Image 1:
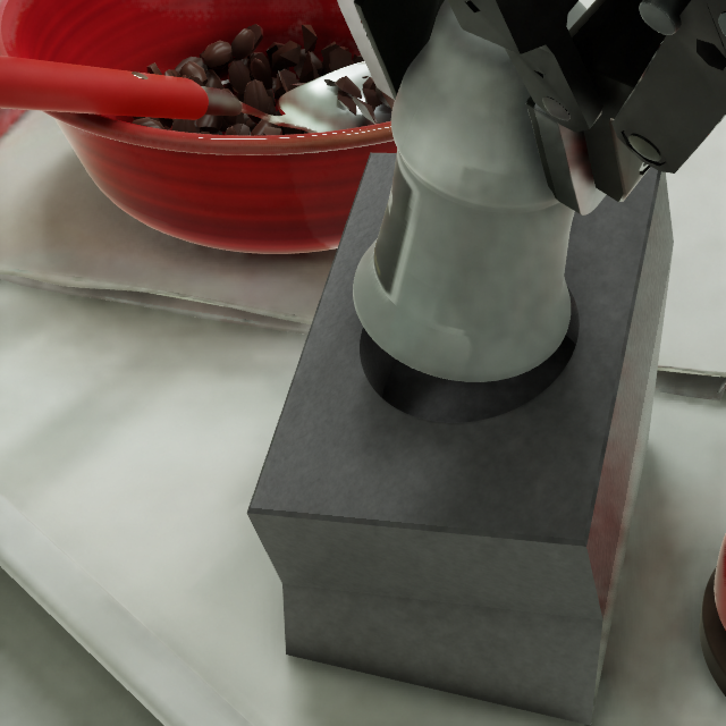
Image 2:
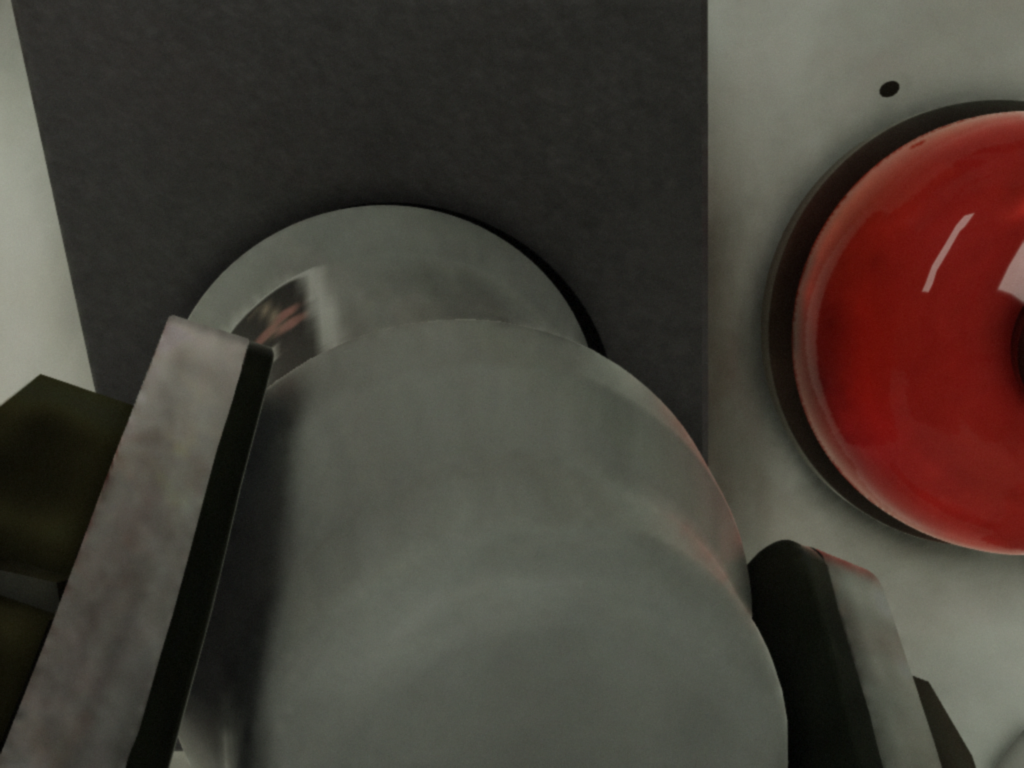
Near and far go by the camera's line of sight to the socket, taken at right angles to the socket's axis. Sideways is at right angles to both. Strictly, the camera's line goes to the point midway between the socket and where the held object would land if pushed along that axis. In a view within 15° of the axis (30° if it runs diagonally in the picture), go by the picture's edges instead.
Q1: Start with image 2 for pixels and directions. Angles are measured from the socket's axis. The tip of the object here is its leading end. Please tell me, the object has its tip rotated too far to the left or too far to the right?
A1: Too far to the left.

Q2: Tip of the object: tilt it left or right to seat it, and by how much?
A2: Right by 12°

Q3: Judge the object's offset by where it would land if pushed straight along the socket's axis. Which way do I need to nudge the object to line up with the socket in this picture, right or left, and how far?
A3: Right, 1 mm

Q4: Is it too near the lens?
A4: Yes

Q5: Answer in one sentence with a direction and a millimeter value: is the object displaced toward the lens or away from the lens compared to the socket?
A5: It is displaced 1 mm toward the lens.

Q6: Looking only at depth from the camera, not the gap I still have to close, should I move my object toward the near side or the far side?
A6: Toward the far side.

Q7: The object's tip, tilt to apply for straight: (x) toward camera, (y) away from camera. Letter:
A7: x

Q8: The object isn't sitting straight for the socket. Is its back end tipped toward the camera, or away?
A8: Toward
